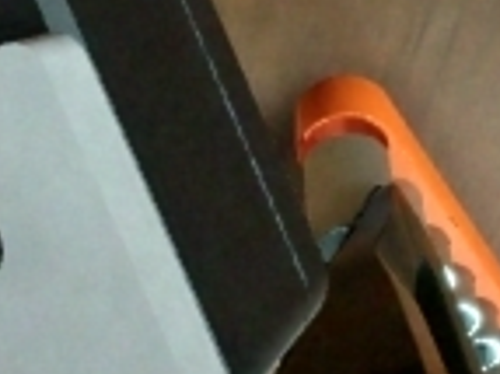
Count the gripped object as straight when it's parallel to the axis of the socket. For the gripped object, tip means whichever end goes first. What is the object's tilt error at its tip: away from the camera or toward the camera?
The tip is off by 6.2° toward the camera.
